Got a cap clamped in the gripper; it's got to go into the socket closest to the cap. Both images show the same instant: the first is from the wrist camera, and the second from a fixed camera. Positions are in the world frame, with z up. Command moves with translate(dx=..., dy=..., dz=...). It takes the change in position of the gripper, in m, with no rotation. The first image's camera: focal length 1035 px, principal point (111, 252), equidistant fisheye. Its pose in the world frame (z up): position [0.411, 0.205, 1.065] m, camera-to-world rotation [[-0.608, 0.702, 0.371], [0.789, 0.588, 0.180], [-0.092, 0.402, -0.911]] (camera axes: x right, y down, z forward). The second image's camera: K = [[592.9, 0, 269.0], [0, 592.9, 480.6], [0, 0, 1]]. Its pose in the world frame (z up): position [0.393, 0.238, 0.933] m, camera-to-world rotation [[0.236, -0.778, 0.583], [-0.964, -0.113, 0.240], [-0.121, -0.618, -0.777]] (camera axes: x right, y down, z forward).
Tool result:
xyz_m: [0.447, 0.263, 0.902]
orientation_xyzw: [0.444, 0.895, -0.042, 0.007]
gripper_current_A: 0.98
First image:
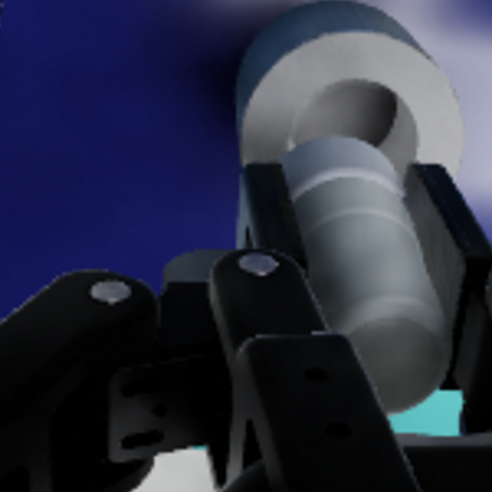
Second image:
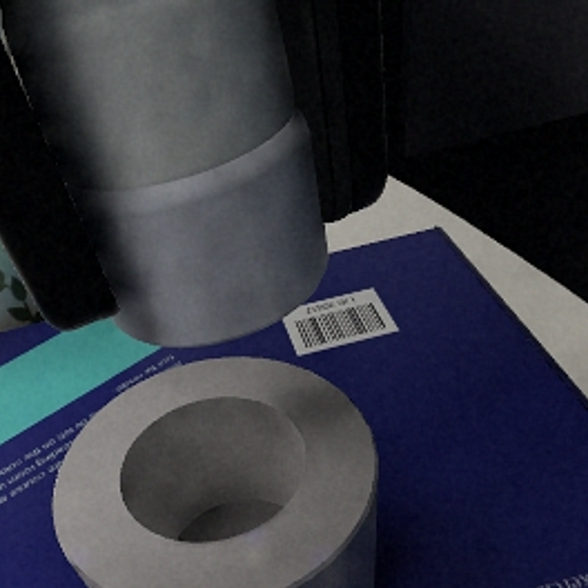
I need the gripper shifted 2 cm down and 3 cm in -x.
translate(dx=-0.030, dy=0.000, dz=-0.020)
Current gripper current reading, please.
0.98 A
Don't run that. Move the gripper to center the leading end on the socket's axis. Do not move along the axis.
translate(dx=-0.007, dy=0.004, dz=0.000)
